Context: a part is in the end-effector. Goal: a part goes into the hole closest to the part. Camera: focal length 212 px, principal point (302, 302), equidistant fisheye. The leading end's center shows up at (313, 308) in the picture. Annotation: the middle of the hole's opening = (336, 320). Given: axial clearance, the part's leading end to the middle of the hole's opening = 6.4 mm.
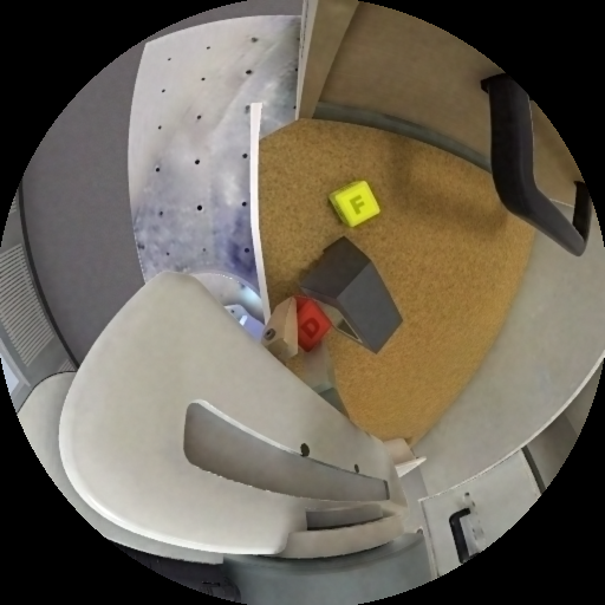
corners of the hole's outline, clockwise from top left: (313, 300), (337, 310), (360, 340), (335, 327)
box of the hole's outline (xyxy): [313, 300, 360, 340]
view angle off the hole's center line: 78.1°
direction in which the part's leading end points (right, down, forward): [0.66, -0.71, 0.25]
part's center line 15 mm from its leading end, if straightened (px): (302, 320)
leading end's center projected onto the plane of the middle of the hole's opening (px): (318, 303)

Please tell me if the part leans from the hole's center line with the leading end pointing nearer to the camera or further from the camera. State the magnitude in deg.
5.4° further

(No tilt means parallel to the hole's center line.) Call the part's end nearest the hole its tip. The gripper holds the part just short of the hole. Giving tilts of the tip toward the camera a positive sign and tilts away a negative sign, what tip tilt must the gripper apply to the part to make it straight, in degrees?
+5.4°

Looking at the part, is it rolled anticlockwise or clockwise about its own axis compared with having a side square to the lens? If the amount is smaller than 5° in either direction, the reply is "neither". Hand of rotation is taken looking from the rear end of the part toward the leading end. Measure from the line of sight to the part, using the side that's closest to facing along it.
clockwise

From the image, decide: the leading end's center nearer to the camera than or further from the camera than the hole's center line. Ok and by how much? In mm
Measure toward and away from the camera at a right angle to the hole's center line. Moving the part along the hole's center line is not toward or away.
Can't tell exactly from this view: somewhere between 15 mm nearer and 5 mm further. I'd look again from closer, or from another side.
